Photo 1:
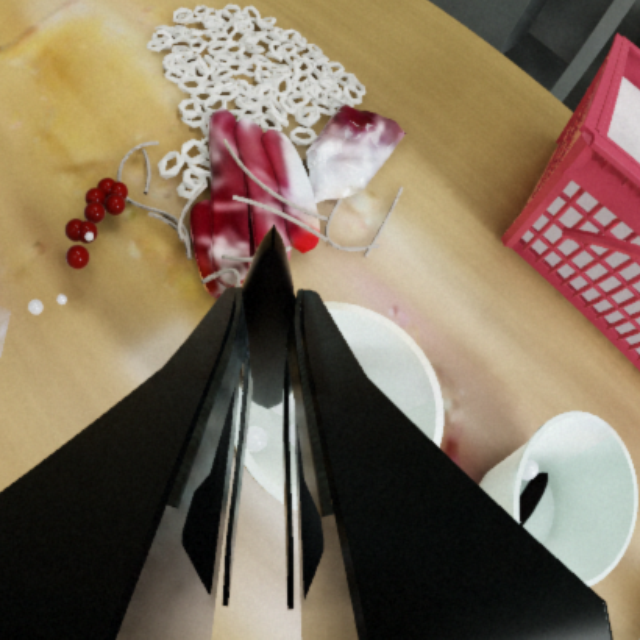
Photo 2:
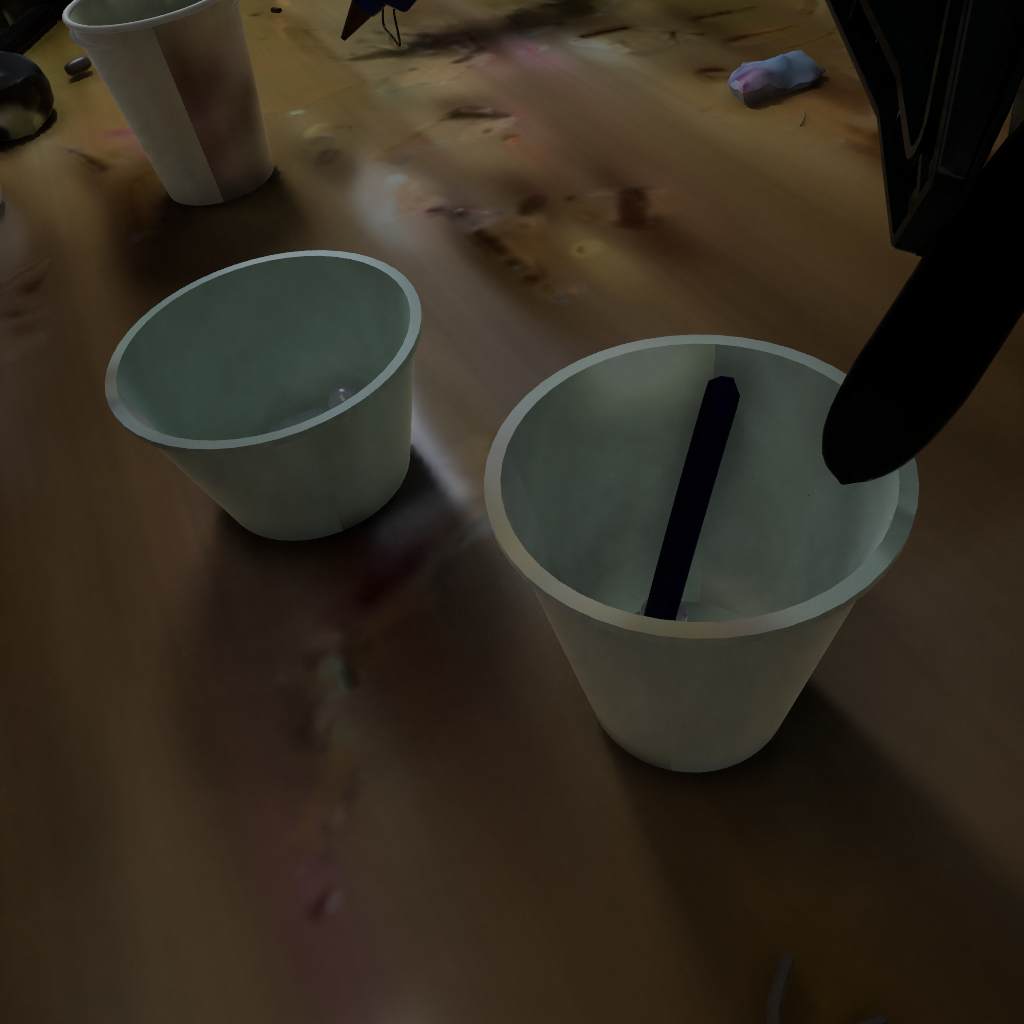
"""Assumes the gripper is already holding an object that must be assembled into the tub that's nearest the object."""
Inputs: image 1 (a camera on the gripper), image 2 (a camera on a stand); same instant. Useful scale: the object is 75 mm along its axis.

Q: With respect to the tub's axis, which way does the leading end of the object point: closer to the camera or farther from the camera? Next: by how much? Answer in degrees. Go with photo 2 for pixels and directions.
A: farther, 9 degrees
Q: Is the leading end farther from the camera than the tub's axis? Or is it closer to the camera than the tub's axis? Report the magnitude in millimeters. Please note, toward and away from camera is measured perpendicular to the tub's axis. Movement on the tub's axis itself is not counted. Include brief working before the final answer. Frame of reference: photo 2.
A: Photo 2: leading end at [846, 471], tub at [691, 462]
Photo 1: leading end at [267, 400], tub at [343, 405]
Let g be the gap along the axis, d the offset away from photo 2's camera, and s the offset to the right in photo 2
s ≈ 25.3 mm
In photo 2 it looks -1.2 mm out along the axis: 0.71 g + 0.7 d - 0.08 s = -1.2
In photo 1 it looks -13.1 mm across the axis (down is positive): 0.89 d - 0.46 s = -13.1
Solving: g = 2.8 mm, d = -1.6 mm
Answer: closer, 1.6 mm
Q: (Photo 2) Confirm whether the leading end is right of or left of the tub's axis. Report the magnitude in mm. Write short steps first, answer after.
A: Leading end at [846, 471], tub at [691, 462]
Gap along the axis ≈ 2.8 mm
Pushed straight in, it lands at [843, 483]
Its miss has a component of 153.0 px right
Scale that way ≈ 6.05 px/mm
Offset = 153.0 / 6.05 = 25.3 mm
Answer: right, 25.3 mm
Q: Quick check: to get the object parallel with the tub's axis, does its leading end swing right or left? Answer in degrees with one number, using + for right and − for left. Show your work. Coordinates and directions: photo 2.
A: Leading end at [846, 471]
50 mm back along its center line: [1000, 236]
If it were straight, that would be at [904, 187]
The difference has a component of 96.7 px right
At about 9.07 px/mm, that's 96.7 / 9.07 = 10.7 mm
Its tail end leans asin(10.7 / 50) = 12° that way, so its leading end points left
Answer: 12
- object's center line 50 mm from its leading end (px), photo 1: [267, 313]
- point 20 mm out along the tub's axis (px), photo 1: [369, 389]
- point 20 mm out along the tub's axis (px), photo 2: [694, 373]
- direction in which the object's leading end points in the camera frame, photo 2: [-0.04, 0.51, 0.86]
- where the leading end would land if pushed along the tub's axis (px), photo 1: [265, 402]
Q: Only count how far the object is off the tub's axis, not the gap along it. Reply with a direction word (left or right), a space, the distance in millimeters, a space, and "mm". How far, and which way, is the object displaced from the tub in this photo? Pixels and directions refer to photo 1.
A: left 25.3 mm
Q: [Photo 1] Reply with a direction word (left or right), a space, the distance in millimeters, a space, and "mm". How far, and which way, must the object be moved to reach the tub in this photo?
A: right 25.3 mm
